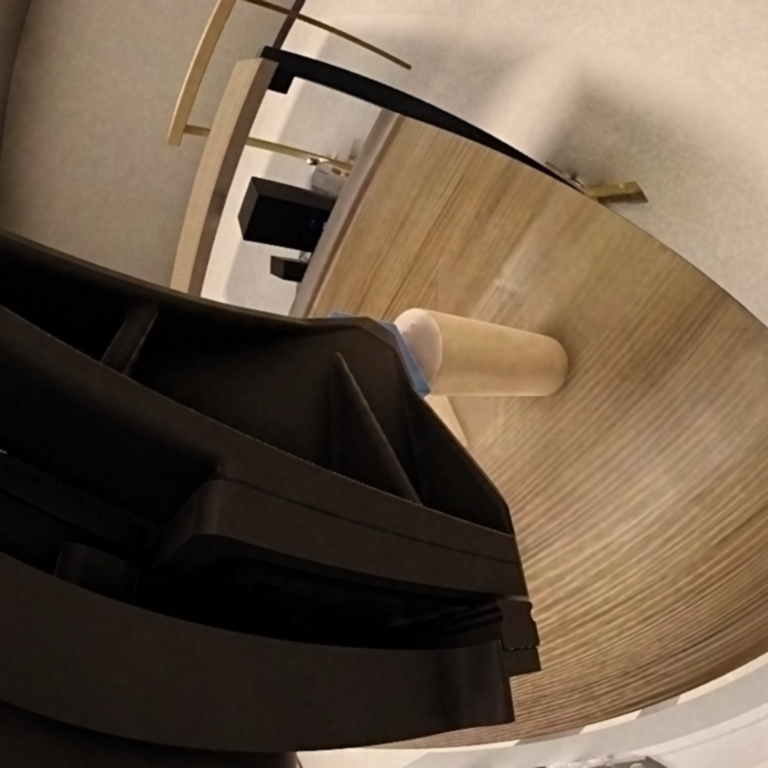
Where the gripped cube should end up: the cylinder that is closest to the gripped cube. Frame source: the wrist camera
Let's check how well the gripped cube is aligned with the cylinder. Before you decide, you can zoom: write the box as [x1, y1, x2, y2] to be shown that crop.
[240, 260, 490, 510]
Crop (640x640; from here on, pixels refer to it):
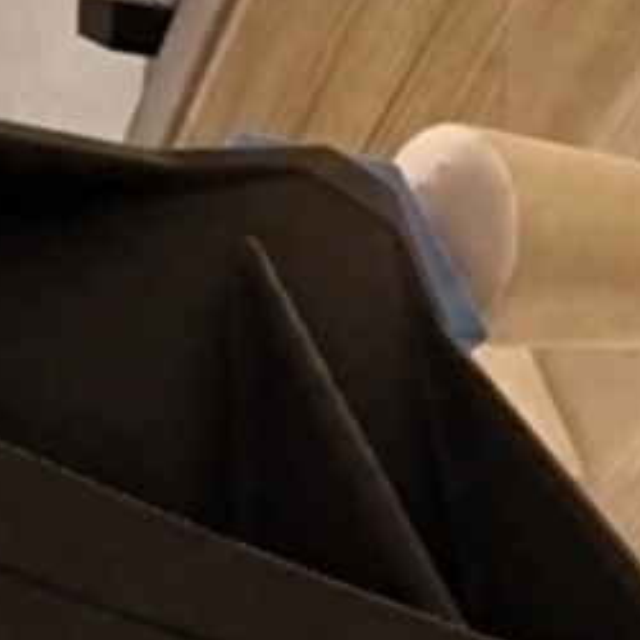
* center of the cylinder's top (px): (434, 233)
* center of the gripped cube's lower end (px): (363, 309)
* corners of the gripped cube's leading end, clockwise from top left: (255, 284), (397, 159), (493, 338), (331, 452)
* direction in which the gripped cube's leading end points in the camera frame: [0.61, 0.01, 0.79]
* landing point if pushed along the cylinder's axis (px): (408, 310)
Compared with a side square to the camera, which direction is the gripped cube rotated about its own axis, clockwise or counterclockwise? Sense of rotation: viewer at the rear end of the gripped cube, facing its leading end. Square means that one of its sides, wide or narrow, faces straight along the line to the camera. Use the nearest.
counterclockwise
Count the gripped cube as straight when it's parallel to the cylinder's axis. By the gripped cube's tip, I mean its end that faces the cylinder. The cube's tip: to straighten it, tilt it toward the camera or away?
Toward, by 15.3°.
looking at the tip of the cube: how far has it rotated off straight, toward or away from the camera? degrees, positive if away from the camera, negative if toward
+15.3°
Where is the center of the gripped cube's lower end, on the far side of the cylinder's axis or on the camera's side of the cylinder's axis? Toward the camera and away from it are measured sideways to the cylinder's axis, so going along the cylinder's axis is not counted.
far side
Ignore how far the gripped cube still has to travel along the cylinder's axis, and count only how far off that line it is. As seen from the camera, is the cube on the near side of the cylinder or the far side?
far
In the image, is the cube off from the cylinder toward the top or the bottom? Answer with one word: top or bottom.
bottom
